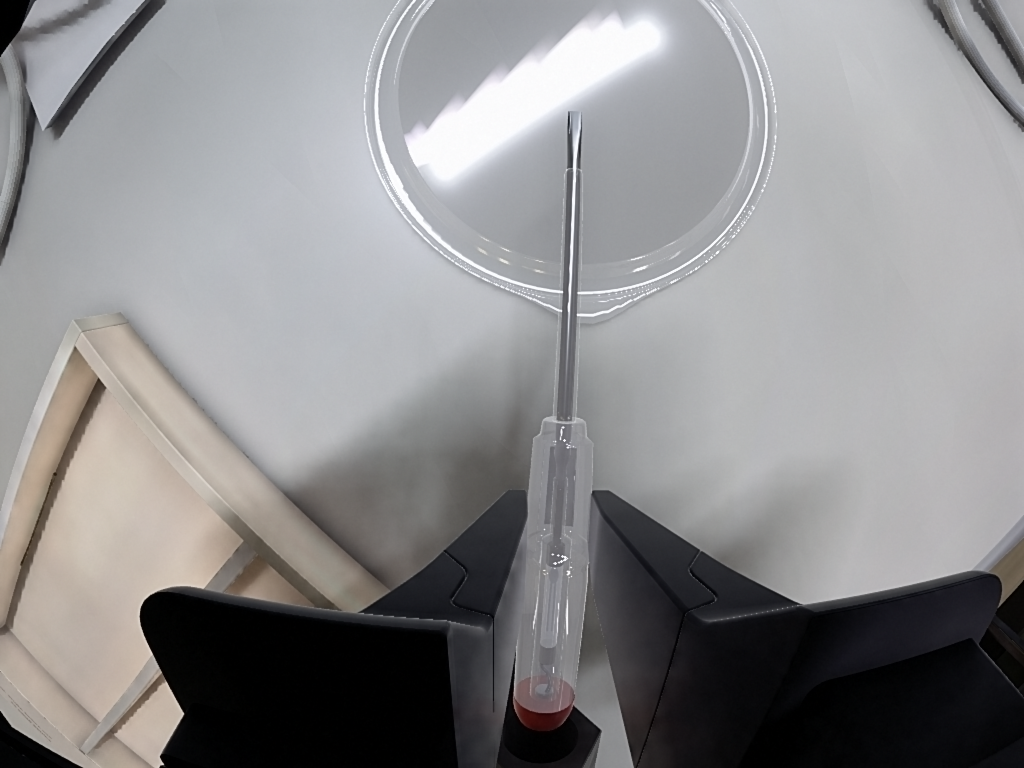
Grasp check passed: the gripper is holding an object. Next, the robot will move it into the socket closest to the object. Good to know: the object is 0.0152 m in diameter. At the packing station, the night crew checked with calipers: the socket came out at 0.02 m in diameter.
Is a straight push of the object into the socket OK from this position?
No. Tilt the object's tail end 5° nearer to the camera, pivoting on its leading end. Then slide it straight in.
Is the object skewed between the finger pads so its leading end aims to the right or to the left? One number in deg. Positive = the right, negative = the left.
-1
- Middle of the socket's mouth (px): (540, 734)
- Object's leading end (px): (541, 717)
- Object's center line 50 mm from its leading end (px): (556, 548)
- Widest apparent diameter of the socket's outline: 77 px
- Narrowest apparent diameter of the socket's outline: 55 px
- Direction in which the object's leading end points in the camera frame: [-0.04, 0.99, 0.13]
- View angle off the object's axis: 46°
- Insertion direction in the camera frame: [-0.01, 0.98, 0.22]
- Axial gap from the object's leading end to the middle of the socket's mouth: 6.9 mm
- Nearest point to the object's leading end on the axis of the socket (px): (541, 718)
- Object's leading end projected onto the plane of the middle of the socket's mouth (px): (540, 733)
